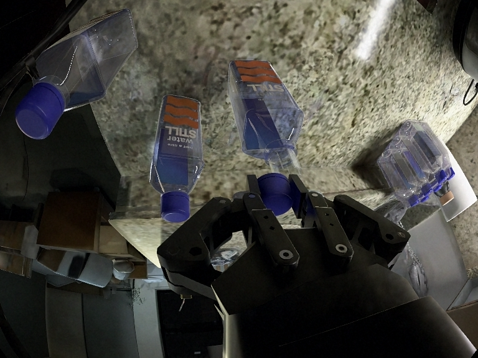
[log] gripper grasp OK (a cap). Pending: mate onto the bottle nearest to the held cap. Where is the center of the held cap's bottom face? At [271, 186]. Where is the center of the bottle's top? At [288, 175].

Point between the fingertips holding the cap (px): [270, 186]
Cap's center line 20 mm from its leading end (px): [274, 204]
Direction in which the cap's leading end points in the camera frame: [-0.02, -0.70, 0.72]
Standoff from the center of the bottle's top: 0.0048 m
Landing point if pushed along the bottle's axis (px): [270, 181]
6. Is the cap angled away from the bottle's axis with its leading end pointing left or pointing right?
Right
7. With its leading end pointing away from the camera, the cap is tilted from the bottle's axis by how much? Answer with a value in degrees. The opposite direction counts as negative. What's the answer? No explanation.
14
